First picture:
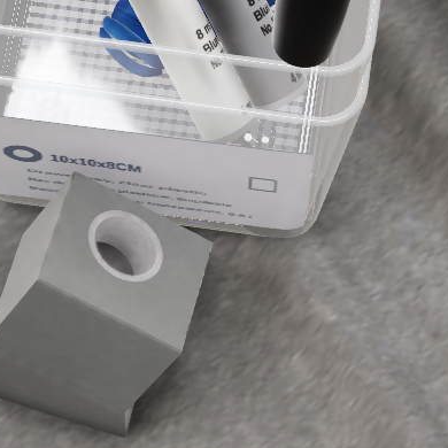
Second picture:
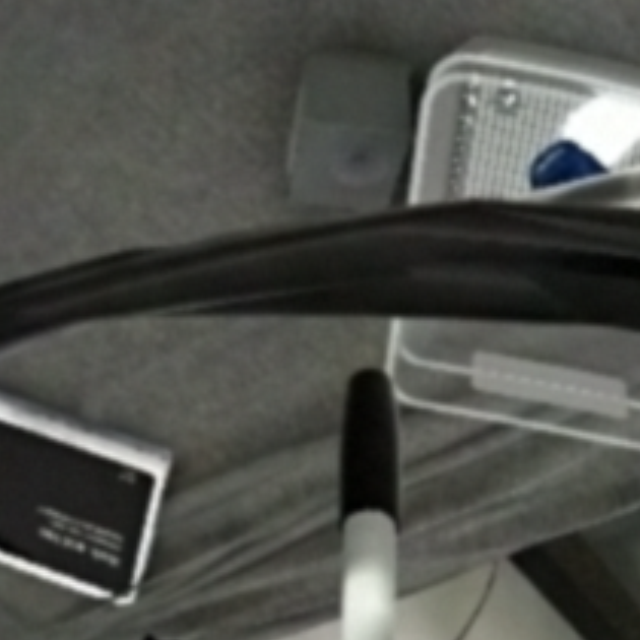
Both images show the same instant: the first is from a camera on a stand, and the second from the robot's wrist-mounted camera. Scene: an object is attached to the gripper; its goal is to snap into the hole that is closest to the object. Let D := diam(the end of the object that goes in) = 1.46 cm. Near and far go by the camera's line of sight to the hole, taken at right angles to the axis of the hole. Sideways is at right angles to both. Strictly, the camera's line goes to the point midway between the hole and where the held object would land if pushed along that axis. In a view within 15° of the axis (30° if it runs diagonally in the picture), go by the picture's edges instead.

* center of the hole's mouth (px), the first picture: (125, 245)
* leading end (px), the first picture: (301, 46)
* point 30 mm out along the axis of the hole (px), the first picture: (183, 178)
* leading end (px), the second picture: (370, 384)
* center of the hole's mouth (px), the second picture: (358, 167)
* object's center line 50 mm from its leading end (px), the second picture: (369, 521)
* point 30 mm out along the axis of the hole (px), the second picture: (359, 237)
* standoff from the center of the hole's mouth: 80.6 mm
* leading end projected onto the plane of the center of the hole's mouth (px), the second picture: (367, 172)
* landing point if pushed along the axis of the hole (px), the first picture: (135, 238)
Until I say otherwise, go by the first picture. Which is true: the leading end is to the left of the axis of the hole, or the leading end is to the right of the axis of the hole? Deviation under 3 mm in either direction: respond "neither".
neither
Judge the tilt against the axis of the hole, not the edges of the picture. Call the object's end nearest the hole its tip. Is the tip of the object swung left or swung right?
It's swung right.
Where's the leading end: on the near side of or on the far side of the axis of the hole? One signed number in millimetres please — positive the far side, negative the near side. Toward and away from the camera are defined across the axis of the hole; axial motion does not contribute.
+3.7
